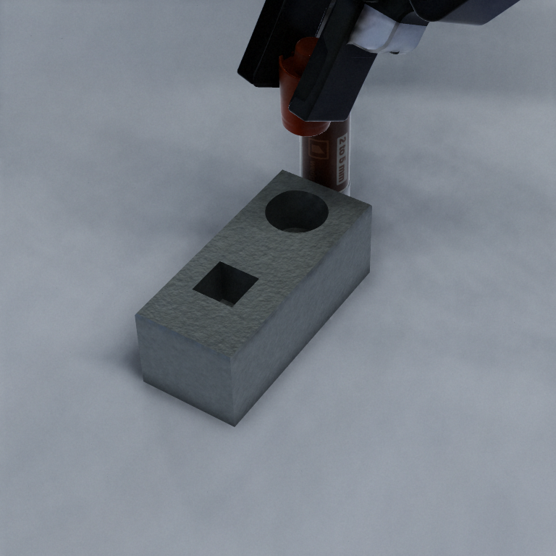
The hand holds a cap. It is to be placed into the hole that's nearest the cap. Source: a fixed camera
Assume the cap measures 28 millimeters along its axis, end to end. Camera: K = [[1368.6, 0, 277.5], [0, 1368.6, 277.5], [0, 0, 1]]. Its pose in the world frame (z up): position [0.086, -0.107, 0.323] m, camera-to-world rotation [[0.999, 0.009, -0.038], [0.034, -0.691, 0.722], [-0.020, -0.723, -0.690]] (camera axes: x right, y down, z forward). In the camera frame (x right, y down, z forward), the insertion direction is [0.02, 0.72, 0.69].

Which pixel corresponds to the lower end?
[305, 120]

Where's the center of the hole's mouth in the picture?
[296, 211]

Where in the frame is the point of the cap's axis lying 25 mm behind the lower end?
[310, 54]

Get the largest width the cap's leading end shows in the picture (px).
50 px

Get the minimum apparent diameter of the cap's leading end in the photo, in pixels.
33 px

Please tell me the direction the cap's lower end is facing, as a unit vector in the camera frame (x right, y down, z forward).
[-0.04, 0.67, 0.74]

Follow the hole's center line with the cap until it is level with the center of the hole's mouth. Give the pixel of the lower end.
[306, 224]

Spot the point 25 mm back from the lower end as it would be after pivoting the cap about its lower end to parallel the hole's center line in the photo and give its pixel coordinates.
[305, 50]

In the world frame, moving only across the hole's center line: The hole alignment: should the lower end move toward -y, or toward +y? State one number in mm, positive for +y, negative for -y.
6.7

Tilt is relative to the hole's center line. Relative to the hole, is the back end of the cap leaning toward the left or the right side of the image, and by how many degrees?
Toward the right side, 3.6 degrees

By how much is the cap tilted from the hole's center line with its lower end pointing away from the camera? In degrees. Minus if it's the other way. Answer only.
4.4

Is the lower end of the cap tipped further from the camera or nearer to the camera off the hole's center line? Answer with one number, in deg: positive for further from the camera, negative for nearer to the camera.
4.4

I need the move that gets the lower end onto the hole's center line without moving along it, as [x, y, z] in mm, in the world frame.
[-3.4, 6.7, 0.0]

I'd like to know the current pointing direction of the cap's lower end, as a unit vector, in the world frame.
[-0.06, 0.08, -1.00]

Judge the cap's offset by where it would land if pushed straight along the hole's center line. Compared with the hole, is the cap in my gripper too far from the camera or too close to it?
It's too close to the camera.

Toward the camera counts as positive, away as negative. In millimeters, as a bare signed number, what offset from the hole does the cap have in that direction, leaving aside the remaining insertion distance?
6.8
